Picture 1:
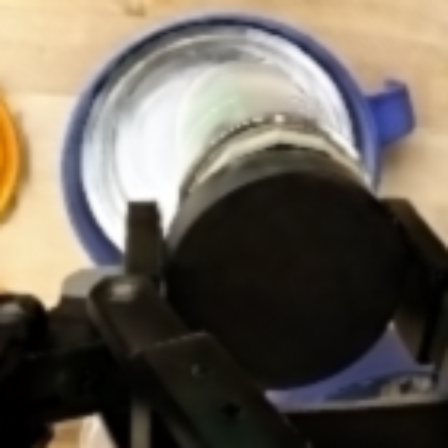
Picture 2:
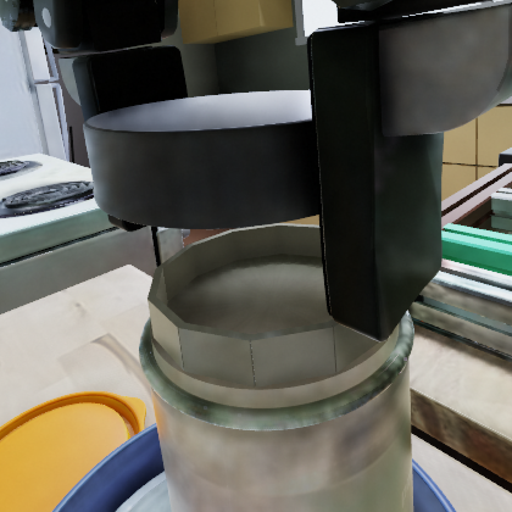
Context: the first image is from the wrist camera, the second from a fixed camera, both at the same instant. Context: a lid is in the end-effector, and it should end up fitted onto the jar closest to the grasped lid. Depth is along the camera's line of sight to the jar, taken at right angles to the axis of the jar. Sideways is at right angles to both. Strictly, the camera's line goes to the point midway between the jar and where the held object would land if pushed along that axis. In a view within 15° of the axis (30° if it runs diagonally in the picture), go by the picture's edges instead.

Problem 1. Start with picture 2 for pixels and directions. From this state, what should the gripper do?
Swing the lid's back end 3 degrees further from the camera, pivoting on its leading end. Shift the lid 3 mm to the right and 2 mm nearer to the camera. Then slide it straight on.
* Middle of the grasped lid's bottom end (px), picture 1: [278, 262]
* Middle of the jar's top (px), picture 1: [283, 228]
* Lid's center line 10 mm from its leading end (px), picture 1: [287, 283]
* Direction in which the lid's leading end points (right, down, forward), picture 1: [0.04, -0.30, 0.95]
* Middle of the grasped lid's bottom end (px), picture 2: [241, 173]
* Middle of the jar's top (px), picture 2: [268, 265]
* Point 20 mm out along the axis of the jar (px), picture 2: [258, 159]
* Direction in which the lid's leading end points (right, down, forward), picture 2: [0.07, 0.97, 0.24]
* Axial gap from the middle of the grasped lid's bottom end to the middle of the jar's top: 17 mm
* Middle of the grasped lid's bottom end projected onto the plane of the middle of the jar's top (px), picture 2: [251, 262]
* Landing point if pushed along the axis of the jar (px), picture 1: [268, 231]

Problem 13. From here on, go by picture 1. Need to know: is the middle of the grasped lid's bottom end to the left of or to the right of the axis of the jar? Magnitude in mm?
Left, 4 mm

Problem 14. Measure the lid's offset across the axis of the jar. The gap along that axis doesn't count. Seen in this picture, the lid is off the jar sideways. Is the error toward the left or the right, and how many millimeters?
Toward the left, 4 mm
